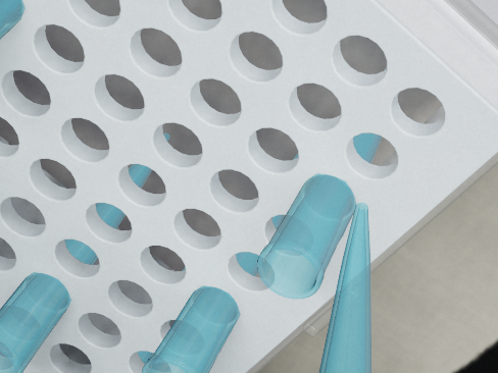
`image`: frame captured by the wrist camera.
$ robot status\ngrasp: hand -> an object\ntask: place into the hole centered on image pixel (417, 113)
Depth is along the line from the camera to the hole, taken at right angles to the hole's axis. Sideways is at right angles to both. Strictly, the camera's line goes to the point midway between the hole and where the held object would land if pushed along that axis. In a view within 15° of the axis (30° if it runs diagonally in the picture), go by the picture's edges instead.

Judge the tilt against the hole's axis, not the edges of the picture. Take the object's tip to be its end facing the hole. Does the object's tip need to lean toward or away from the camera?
It needs to lean away from the camera.
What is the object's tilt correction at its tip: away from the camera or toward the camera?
The tip needs 4° away from the camera.
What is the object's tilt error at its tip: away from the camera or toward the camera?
The tip is off by 4° toward the camera.
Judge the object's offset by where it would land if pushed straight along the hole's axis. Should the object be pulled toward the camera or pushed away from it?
pushed
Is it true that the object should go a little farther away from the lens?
Yes
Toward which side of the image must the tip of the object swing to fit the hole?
Right
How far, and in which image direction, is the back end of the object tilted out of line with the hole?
14° to the right
